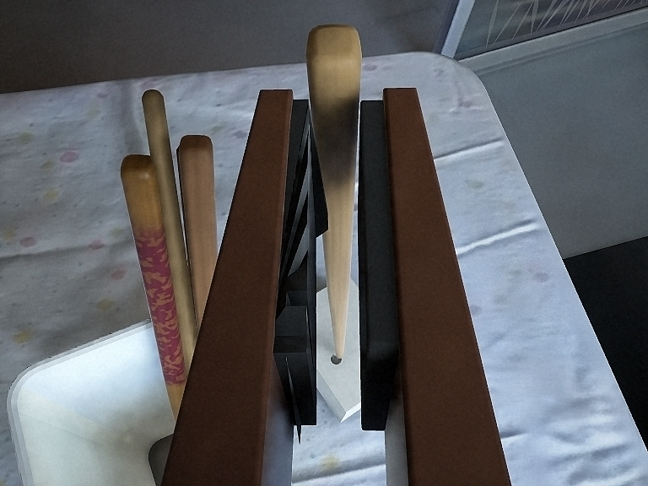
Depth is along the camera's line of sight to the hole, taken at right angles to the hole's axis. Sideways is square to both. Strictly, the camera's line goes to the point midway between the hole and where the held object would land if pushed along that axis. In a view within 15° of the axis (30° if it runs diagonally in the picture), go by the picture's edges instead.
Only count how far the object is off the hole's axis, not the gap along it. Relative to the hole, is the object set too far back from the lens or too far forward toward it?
Too far back from the lens, 2 mm.
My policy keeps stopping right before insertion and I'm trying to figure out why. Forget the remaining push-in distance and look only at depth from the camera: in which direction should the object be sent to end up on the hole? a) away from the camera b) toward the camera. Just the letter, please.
b
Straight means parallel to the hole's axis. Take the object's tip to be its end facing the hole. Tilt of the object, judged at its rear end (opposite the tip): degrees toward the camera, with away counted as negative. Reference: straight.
8°
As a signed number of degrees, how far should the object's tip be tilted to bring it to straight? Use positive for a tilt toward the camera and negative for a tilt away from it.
+8°
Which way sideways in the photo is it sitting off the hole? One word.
right
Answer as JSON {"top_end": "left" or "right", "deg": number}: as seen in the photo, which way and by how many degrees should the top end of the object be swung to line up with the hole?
{"top_end": "right", "deg": 3}
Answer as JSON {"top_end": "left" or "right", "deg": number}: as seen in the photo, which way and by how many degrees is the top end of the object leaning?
{"top_end": "left", "deg": 3}
